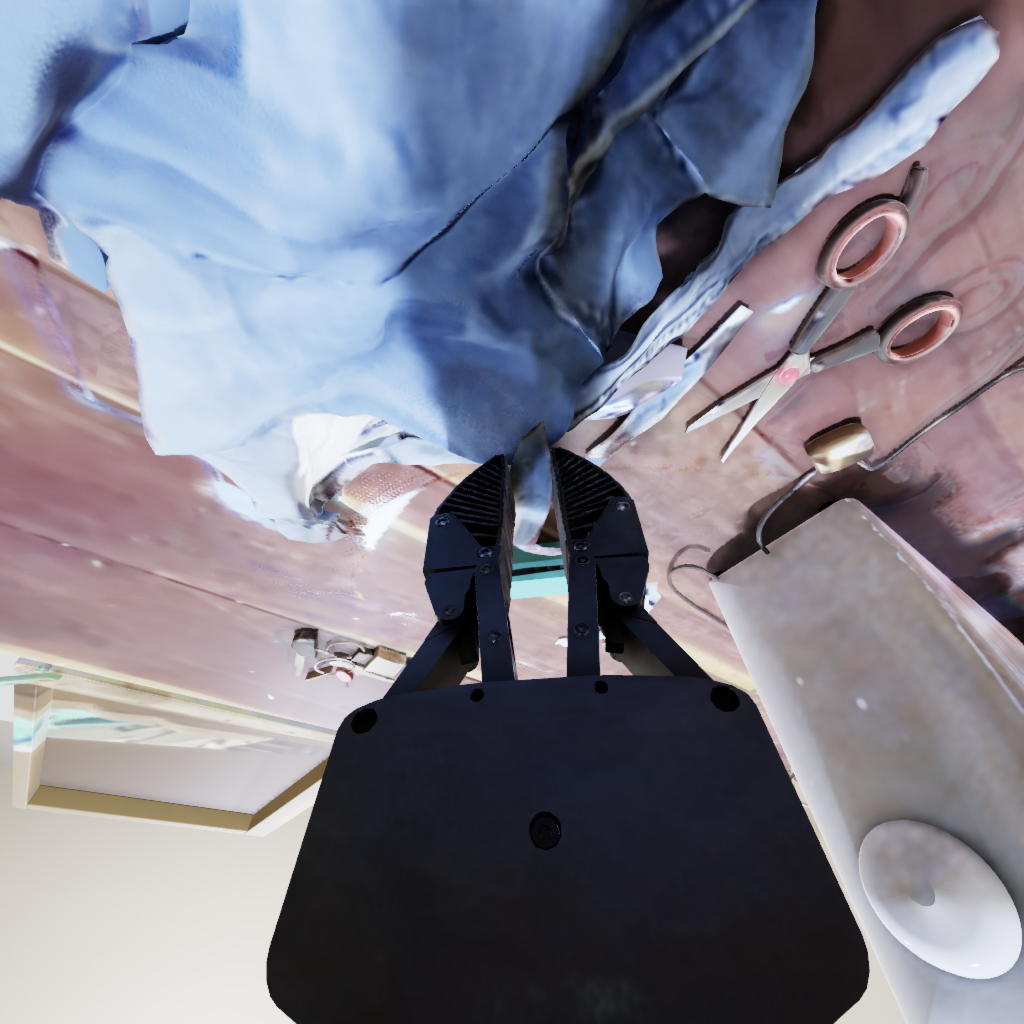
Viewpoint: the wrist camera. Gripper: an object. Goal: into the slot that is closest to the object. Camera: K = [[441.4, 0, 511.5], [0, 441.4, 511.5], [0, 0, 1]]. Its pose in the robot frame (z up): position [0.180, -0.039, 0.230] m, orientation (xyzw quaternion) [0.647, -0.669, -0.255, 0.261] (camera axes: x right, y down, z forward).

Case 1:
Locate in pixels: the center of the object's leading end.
[555, 554]

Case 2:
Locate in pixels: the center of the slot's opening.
[534, 570]

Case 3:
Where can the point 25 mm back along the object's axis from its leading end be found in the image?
[553, 538]

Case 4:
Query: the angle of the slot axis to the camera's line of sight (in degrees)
23

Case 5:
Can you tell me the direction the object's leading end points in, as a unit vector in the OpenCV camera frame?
[0.15, 0.47, 0.87]

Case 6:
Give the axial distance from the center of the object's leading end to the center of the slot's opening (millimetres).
1.5

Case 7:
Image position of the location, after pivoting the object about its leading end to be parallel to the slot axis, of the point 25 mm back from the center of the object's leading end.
[552, 537]

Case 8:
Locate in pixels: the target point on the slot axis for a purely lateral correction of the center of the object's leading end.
[534, 569]

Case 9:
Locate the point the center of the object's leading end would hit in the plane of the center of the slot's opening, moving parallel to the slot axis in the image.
[555, 555]

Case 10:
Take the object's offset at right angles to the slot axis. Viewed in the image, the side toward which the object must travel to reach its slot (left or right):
Left

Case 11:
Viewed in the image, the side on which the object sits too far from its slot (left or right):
Right

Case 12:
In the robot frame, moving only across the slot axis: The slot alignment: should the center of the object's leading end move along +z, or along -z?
+z

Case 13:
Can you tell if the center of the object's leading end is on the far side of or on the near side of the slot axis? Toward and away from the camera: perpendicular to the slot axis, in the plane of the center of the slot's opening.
Far side

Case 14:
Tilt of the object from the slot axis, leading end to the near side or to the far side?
Far side

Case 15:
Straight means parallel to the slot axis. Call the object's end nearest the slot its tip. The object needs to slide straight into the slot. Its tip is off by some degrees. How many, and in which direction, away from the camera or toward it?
2 degrees, away from the camera.

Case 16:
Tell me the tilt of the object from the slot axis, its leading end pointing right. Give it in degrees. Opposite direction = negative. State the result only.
-1

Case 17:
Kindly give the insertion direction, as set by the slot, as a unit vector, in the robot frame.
[-0.95, -0.15, -0.29]

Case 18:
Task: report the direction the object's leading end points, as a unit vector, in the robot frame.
[-0.94, -0.13, -0.31]

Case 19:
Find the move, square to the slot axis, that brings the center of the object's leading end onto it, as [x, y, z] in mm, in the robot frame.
[-4.5, 14.2, 7.7]

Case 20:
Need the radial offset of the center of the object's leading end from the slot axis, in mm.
16.7
